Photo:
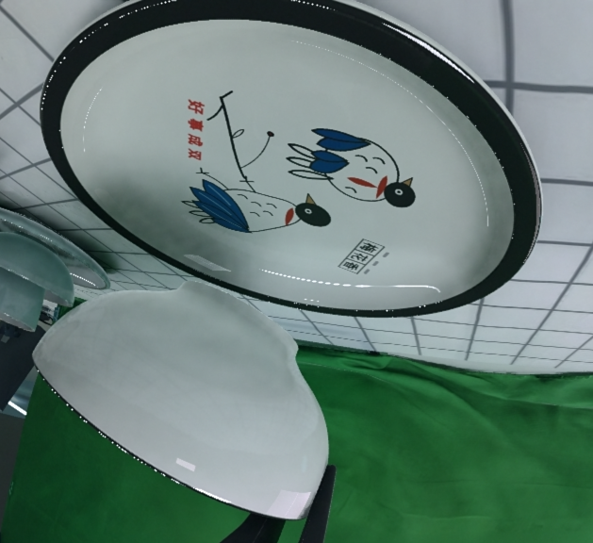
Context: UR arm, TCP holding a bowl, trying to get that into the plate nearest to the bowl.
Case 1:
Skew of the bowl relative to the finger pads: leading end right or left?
right
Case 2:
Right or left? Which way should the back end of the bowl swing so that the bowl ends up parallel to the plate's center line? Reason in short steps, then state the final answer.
Leading end at (239, 317)
50 mm back along its center line: (171, 431)
If it were straight, that would be at (200, 443)
The difference has a component of 31.2 px left
At about 2.75 px/mm, that's 31.2 / 2.75 = 11.3 mm
Its back end leans asin(11.3 / 50) = 13° that way, so its leading end points right
Final answer: right
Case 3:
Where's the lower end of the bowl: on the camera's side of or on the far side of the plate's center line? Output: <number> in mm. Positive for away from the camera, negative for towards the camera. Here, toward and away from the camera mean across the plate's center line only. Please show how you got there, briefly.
Leading end at (239, 317), plate at (268, 232)
Gap along the axis ≈ 32.0 mm
Pushed straight in, it lands at (262, 244)
Its miss has a component of 13.9 px away from the camera
Scale that way ≈ 1.07 px/mm
Offset = 13.9 / 1.07 = 13.0 mm
Final answer: 13.0
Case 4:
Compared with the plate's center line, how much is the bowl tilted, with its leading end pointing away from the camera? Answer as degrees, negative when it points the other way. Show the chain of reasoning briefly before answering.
If it were straight, the bowl would be seen about 78° from end-on
It's seen about 77° from end-on
Its back end leans 78 - 77 = 1° towards the camera, so its leading end points away from the camera
Final answer: 1
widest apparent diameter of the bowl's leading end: 133 px
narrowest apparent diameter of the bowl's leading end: 31 px
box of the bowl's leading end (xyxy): [183, 278, 298, 351]
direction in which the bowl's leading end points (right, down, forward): [0.48, -0.80, 0.35]
